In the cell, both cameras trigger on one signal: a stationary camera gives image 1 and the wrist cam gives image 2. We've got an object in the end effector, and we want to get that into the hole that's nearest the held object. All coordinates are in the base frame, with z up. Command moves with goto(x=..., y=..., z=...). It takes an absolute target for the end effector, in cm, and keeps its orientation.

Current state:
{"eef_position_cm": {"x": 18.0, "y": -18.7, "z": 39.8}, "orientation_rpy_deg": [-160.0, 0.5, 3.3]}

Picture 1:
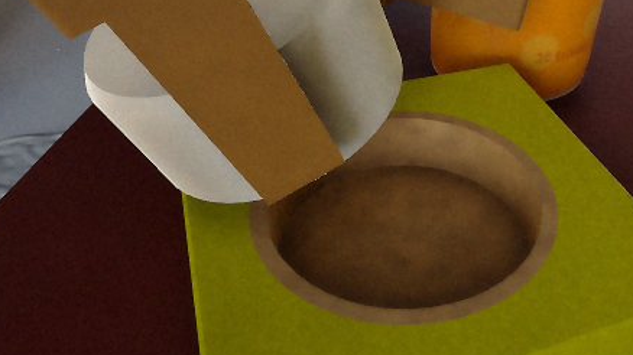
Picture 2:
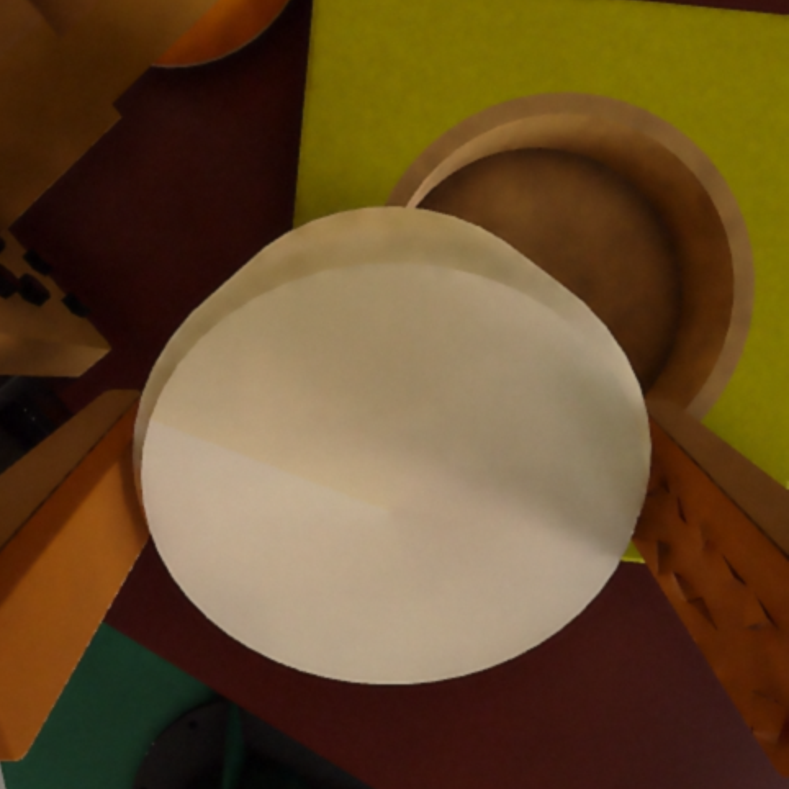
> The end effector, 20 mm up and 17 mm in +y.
goto(x=18.0, y=-17.0, z=41.8)

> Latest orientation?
[-160.0, 0.5, 3.3]
